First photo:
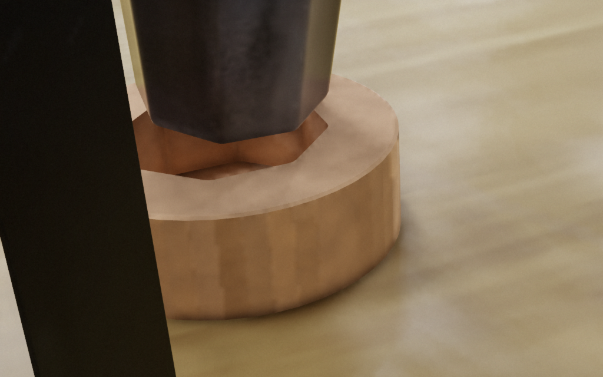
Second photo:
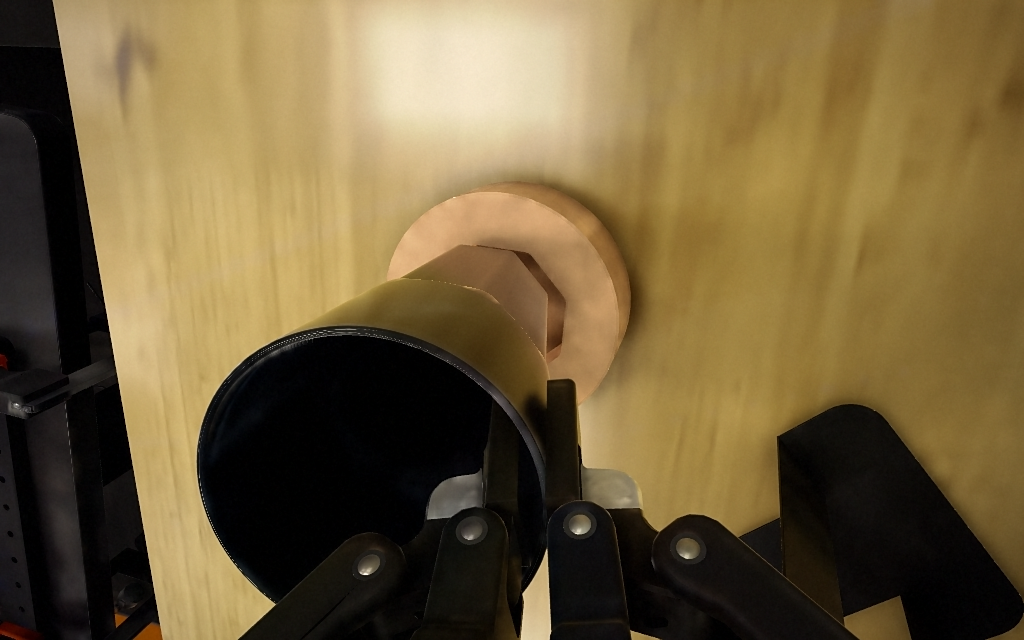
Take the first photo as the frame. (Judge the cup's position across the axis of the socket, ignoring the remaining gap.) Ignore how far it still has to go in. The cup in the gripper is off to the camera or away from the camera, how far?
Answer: Away from the camera, 4.4 mm.
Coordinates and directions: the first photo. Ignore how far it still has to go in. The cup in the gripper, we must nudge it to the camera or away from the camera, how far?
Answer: To the camera, 4.4 mm.
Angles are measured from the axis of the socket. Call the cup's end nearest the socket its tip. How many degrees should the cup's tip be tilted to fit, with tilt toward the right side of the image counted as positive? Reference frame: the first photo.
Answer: 3.4°
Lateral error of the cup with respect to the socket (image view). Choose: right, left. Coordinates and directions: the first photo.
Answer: Right
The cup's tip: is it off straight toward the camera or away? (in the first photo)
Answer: Away, by 8.9°.
